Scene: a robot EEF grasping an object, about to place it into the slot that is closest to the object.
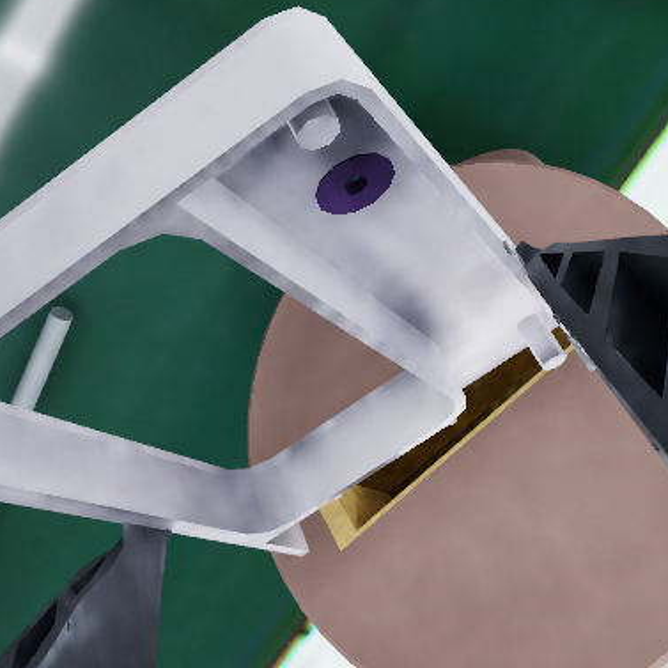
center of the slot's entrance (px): (463,395)
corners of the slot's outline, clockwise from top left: (326,476), (568,263), (612,308), (356,531)

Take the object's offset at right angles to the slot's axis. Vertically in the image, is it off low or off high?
Low

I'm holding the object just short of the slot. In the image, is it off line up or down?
down

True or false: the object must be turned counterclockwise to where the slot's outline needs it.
True

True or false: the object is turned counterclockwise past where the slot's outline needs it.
False
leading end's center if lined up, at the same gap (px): (437,380)
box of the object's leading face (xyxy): [282, 309, 605, 556]
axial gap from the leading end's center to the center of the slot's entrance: 13.4 mm
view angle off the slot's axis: 23°
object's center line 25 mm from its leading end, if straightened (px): (372,405)
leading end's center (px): (434,433)
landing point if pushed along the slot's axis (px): (461,446)

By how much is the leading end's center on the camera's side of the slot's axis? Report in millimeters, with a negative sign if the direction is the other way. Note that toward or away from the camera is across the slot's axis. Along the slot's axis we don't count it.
3.5

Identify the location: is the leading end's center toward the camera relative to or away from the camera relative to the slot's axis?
toward

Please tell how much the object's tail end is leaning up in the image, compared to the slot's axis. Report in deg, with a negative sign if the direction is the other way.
1
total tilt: 1°
